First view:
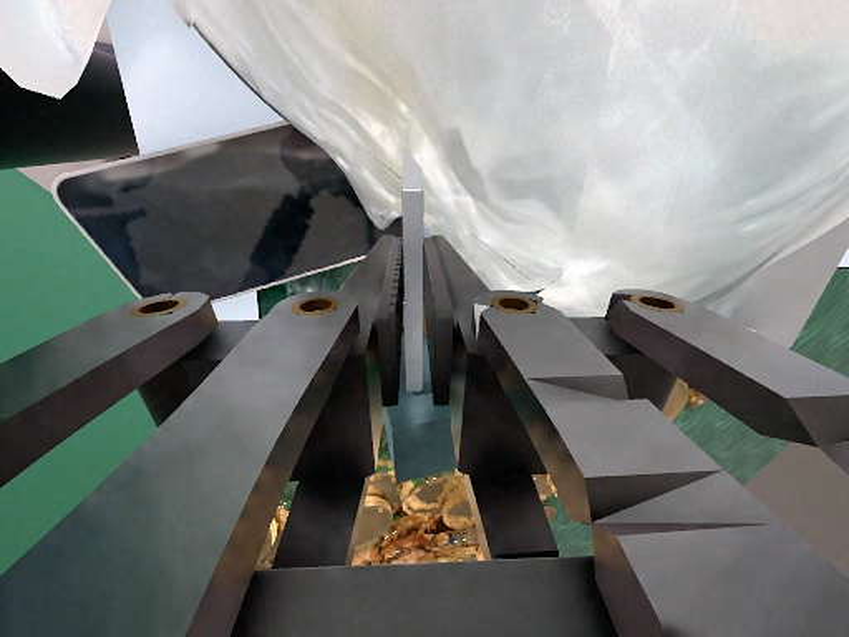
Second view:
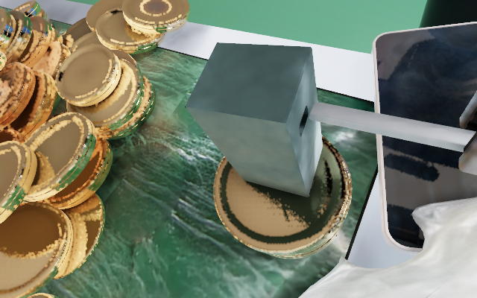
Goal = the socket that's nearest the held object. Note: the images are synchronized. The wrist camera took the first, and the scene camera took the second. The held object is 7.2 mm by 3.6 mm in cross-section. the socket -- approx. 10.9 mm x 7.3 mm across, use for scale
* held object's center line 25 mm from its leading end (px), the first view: [413, 341]
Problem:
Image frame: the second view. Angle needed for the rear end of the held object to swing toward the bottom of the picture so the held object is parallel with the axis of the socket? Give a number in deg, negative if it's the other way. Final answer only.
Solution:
-3
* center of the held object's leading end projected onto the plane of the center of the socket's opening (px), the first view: [414, 392]
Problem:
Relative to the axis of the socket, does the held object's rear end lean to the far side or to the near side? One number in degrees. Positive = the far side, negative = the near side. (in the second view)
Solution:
3
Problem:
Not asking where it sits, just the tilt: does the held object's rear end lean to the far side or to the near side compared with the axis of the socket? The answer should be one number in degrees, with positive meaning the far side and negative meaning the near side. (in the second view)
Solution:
3
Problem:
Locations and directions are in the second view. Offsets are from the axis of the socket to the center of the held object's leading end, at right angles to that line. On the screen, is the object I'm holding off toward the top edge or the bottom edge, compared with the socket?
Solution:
top
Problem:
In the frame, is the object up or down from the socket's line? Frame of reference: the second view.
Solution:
It's up from the line in the frame.
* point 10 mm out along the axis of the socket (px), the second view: [331, 125]
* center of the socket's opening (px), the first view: [423, 388]
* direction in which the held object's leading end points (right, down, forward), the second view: [-0.90, -0.25, 0.37]
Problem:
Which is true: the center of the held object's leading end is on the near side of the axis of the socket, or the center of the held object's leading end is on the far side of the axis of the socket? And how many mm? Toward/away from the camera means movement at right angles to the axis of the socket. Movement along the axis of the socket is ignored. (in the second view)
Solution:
1.4 mm to the far side
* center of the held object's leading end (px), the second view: [311, 110]
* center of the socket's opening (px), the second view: [303, 121]
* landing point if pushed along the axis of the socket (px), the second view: [306, 109]
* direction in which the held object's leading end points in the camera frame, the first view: [-0.01, 0.89, 0.45]
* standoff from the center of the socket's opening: 1.8 mm
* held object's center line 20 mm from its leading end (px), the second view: [369, 121]
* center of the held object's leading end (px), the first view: [414, 389]
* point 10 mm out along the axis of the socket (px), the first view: [423, 372]
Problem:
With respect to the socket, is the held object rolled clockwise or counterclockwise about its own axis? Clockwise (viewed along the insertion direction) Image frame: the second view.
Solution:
clockwise
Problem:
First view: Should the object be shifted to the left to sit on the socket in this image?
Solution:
No
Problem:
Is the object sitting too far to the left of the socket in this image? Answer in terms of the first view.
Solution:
Yes
